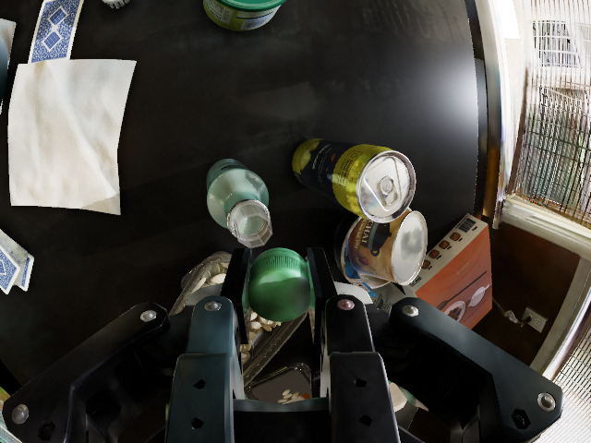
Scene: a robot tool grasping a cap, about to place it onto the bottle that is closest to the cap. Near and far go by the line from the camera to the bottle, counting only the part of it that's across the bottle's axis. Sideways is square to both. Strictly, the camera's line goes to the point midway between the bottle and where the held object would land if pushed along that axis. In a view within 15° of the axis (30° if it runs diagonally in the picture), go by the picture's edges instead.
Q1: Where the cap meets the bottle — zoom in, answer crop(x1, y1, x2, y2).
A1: crop(200, 190, 350, 340)
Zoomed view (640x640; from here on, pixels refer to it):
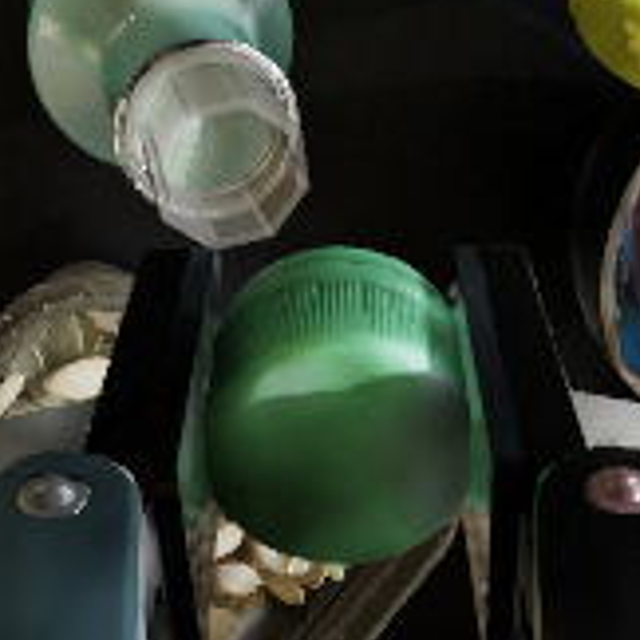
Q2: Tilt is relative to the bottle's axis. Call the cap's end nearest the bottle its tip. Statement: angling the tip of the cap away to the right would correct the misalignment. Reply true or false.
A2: false
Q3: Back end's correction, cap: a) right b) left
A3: a
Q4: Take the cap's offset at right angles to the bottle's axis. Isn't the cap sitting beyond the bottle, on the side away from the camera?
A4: Yes
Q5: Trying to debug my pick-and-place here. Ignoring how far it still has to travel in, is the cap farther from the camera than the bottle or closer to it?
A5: Farther
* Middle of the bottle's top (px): (231, 174)
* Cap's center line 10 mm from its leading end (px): (339, 409)
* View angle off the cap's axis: 31°
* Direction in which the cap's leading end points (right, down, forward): [-0.05, -0.34, 0.94]
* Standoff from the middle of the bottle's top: 35.9 mm
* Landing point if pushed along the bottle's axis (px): (263, 220)
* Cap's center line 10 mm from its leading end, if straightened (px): (368, 406)
